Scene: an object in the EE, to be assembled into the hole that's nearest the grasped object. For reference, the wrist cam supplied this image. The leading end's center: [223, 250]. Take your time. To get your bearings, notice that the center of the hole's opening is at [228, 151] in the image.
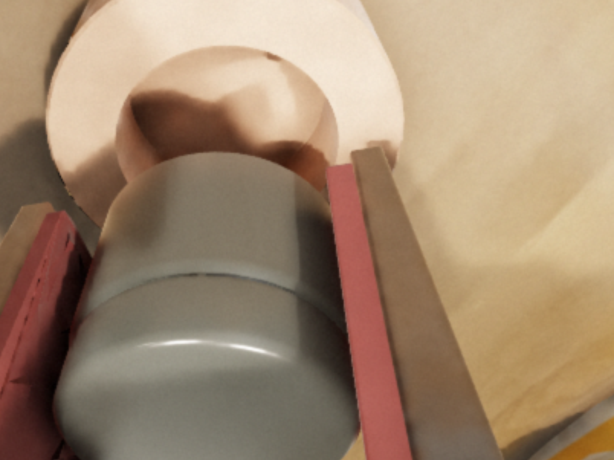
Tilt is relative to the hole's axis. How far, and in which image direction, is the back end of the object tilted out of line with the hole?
3° to the left
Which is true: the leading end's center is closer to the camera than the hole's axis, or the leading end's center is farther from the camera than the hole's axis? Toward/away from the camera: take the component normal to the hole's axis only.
Farther
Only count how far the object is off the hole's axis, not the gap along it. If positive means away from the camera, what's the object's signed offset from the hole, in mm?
+3.8 mm
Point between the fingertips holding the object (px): [217, 251]
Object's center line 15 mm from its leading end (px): [215, 341]
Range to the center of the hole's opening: 9.0 cm
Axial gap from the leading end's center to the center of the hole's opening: 18.1 mm
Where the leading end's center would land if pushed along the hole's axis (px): [223, 171]
